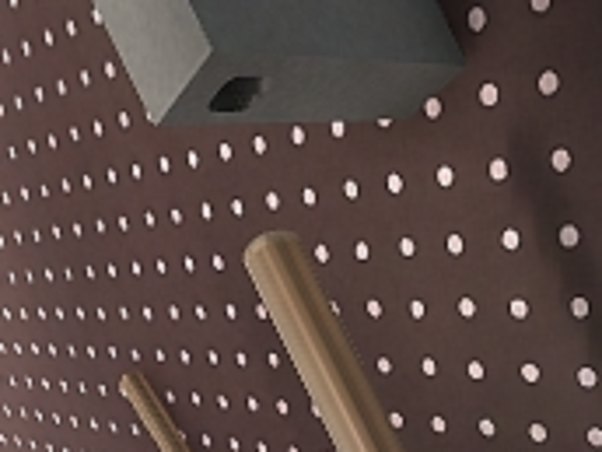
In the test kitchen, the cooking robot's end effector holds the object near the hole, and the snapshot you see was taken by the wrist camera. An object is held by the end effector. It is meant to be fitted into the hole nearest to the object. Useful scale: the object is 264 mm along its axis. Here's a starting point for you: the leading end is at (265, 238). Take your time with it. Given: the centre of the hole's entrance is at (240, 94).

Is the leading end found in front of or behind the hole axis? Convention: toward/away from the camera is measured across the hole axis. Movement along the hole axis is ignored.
In front

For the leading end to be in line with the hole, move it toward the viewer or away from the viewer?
Away

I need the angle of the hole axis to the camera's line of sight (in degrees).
65 degrees

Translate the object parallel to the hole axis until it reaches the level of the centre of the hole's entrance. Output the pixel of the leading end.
(190, 85)

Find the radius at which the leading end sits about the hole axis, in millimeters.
9.3 mm
